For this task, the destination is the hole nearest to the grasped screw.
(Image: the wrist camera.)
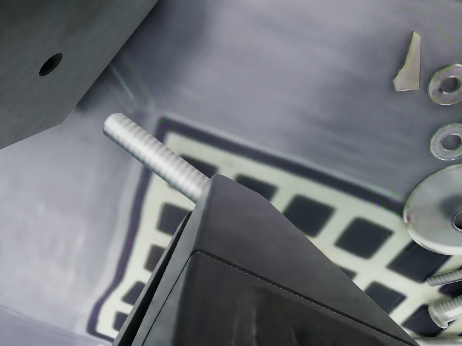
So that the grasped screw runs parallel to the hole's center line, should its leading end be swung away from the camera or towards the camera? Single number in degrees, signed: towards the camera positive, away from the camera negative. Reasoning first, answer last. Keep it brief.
If it were straight, the grasped screw would be seen about 82° from end-on
It's seen about 68° from end-on
Its tail end leans 82 - 68 = 14° towards the camera, so its leading end points away from the camera
Final answer: 14
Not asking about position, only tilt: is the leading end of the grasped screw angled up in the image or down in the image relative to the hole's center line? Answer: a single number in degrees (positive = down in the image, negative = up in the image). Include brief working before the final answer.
Leading end at (109, 121)
20 mm back along its center line: (192, 183)
If it were straight, that would be at (187, 189)
The difference has a component of 7.5 px up in the image
At about 5.09 px/mm, that's 7.5 / 5.09 = 1.5 mm
Its tail end leans asin(1.5 / 20) = 4° that way, so its leading end points down in the image
Final answer: 4
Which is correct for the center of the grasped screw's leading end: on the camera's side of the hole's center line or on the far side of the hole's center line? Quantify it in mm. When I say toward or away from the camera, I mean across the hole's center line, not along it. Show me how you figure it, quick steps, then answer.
Leading end at (109, 121), hole at (51, 64)
Gap along the axis ≈ 15.9 mm
Pushed straight in, it lands at (42, 62)
Its miss has a component of 7.5 px towards the camera
Scale that way ≈ 1.92 px/mm
Offset = 7.5 / 1.92 = 3.9 mm
Final answer: 3.9 mm to the camera's side
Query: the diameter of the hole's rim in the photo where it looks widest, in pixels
31
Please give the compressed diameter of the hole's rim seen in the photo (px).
11
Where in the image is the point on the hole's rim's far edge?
(55, 68)
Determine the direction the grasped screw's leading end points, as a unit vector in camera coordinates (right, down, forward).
[-0.80, -0.60, 0.06]
